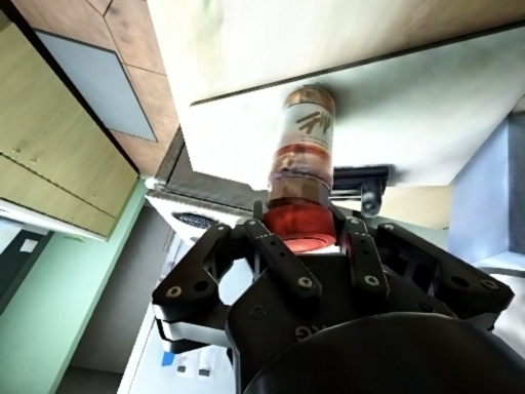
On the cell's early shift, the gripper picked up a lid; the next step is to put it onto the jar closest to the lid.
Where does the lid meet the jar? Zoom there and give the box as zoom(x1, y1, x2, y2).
zoom(250, 160, 370, 280)
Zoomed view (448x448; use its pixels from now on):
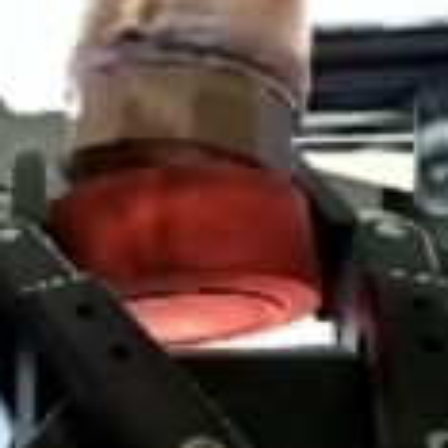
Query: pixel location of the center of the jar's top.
(171,190)
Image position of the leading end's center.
(167,222)
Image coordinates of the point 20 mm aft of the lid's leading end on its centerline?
(179,318)
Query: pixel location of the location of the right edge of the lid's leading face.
(303,213)
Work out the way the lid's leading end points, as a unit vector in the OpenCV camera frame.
[-0.03, -0.87, 0.48]
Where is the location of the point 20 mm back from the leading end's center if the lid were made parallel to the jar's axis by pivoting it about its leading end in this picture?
(157,318)
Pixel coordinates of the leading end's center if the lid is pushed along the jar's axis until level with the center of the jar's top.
(171,192)
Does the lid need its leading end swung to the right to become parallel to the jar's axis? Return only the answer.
Yes
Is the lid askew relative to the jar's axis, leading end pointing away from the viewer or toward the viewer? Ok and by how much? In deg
Away, 2 deg
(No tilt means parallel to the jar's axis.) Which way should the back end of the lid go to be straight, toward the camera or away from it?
Away from the camera, by 2°.
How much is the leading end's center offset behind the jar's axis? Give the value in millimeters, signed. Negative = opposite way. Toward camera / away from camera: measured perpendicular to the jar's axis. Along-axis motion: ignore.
1.3
